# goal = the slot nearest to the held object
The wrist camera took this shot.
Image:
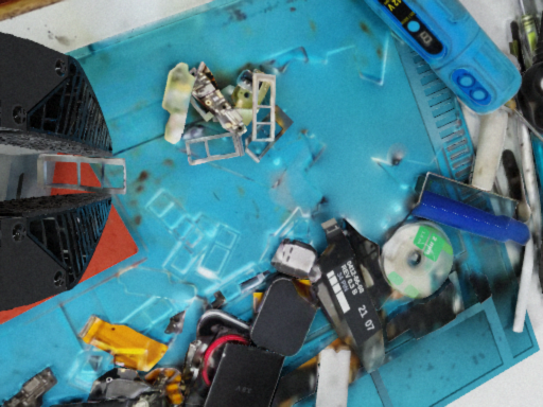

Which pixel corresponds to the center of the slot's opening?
(18, 195)

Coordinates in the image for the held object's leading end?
(38, 170)

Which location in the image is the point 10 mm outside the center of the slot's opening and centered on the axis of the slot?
(44, 200)

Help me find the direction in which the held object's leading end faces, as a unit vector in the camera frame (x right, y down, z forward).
[-1.00, -0.07, 0.07]

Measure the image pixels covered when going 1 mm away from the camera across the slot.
0.6

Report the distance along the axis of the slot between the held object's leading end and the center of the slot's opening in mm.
5.6 mm

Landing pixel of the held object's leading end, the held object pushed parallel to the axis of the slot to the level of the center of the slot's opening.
(23, 168)

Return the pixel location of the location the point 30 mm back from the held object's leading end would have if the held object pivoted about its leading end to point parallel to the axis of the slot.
(114, 184)

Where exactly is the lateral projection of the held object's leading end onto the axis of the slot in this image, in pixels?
(33, 198)

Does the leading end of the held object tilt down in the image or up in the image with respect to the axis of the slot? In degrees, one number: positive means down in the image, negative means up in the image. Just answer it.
5.4

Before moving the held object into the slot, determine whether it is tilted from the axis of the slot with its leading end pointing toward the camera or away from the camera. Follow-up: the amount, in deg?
away, 18.2°

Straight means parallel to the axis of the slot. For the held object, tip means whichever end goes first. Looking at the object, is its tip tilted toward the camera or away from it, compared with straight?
away

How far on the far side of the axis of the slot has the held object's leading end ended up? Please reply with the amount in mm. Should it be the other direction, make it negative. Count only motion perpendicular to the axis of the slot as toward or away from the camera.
-0.9

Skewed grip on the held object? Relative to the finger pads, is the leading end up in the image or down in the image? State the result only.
up

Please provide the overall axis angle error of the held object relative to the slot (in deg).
19.0°
